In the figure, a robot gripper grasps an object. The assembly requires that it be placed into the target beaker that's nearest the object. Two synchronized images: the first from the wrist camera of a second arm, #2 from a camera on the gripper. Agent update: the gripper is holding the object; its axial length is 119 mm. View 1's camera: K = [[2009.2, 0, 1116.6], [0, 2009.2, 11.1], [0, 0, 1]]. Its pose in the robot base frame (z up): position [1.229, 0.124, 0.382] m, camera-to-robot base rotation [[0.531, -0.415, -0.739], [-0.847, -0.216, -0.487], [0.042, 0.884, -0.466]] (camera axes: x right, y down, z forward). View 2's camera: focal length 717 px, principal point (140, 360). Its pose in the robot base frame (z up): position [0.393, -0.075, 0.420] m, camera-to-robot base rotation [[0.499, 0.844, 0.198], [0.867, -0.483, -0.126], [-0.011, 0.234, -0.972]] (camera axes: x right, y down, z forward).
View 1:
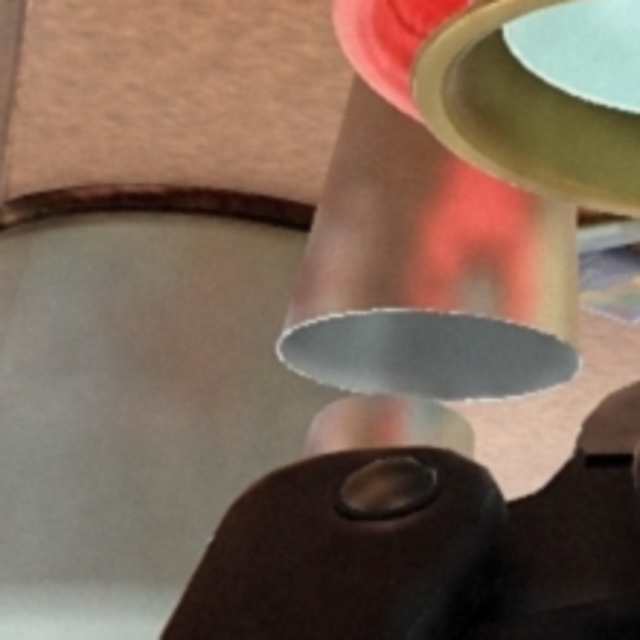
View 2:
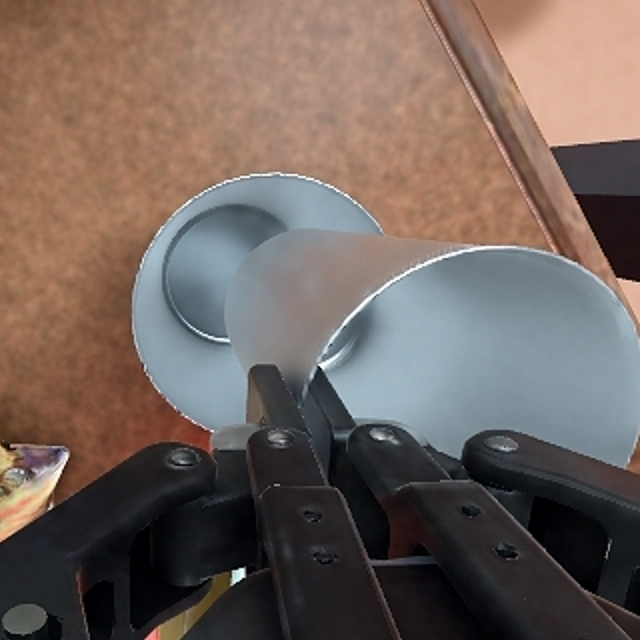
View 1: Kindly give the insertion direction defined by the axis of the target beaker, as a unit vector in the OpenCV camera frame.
[-0.04, -0.88, 0.47]
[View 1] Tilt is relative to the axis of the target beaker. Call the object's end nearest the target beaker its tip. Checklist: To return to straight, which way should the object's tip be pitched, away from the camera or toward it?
The tip should be pitched 7.4° toward the camera.
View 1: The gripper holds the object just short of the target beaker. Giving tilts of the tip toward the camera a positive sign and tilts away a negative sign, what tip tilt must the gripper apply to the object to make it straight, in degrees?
+7.4°
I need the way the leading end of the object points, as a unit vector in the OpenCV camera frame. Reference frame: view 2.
[-0.11, -0.30, 0.95]
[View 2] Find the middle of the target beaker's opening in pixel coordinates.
(267, 313)
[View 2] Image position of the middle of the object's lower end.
(298, 305)
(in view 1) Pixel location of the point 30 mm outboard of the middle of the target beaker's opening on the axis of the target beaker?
(423, 435)
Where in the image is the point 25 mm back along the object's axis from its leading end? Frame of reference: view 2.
(321, 322)
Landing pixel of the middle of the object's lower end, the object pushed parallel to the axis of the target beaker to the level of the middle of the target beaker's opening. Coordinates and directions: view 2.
(285, 295)
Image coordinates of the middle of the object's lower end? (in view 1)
(396, 422)
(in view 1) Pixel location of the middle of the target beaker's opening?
(432, 358)
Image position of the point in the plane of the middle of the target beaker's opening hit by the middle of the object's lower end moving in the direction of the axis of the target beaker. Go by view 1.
(404, 357)
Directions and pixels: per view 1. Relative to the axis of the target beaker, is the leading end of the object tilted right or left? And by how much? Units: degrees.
right, 2.3°
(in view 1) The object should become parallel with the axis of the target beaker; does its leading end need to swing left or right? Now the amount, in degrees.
left, 2.3°
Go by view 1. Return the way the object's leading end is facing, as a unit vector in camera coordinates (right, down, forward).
[-0.05, -0.81, 0.58]
